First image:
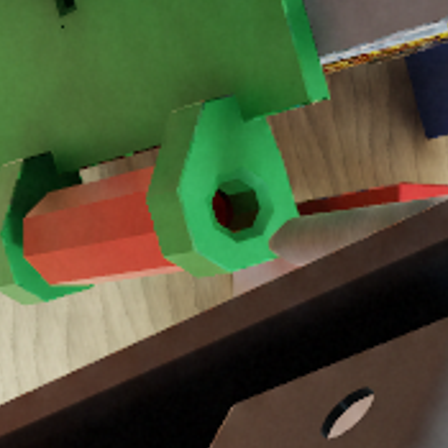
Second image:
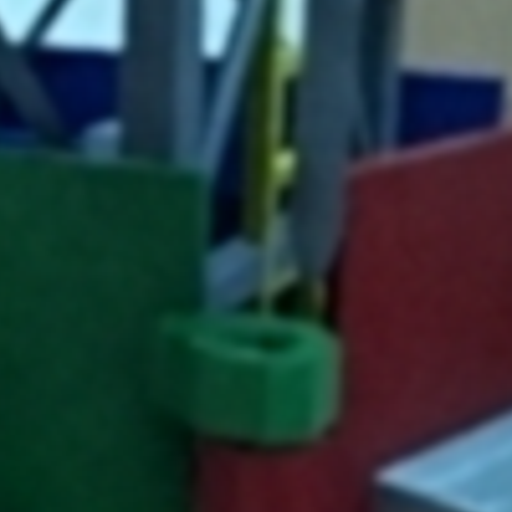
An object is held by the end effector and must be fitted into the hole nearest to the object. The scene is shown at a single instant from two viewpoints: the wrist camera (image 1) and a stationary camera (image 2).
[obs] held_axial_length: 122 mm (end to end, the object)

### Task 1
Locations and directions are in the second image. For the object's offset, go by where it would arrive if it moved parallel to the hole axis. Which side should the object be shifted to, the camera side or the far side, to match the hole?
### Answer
The far side, 2.8 mm.
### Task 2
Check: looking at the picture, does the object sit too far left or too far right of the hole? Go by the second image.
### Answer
Too far right
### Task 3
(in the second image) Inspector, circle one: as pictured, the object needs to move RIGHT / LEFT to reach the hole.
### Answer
Left
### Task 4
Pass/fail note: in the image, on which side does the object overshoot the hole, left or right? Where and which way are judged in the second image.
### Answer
Right
